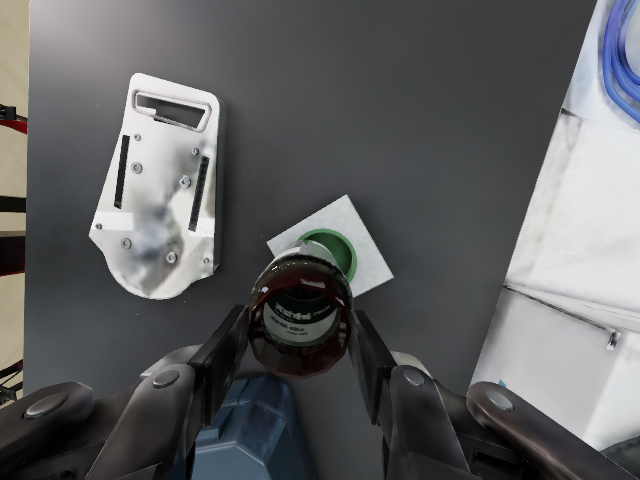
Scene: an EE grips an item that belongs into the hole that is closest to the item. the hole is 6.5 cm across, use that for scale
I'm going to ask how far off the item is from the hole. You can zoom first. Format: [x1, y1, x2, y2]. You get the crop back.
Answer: [180, 170, 390, 380]
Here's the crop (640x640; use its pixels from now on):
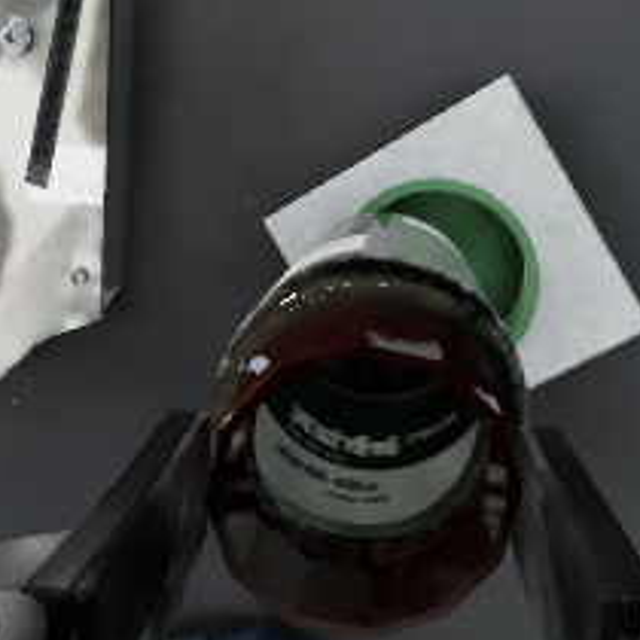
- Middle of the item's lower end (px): [383, 300]
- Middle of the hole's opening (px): [434, 281]
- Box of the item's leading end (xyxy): [296, 215, 468, 382]
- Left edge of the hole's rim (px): [345, 278]
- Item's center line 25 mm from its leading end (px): [381, 321]
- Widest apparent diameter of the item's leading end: 172 px
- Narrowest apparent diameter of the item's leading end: 166 px
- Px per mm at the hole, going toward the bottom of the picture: 2.8
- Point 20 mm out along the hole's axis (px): [428, 294]
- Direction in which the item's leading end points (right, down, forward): [-0.05, -0.12, 0.99]
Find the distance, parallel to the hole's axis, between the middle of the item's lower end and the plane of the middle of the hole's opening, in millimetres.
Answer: Can't tell exactly from nearly end-on: probably 0 to 13 mm. A side view would settle it.
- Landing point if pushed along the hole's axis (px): [386, 296]
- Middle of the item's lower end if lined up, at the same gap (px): [433, 284]
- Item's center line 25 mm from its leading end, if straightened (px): [367, 319]
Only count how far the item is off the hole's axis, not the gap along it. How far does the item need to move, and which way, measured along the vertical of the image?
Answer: 6.0 mm toward the top
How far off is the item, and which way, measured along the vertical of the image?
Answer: 6.0 mm toward the bottom
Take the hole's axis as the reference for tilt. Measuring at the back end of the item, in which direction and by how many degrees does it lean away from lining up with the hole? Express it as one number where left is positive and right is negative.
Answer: -10°
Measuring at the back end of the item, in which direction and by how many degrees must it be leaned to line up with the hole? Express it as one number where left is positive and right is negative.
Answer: +10°
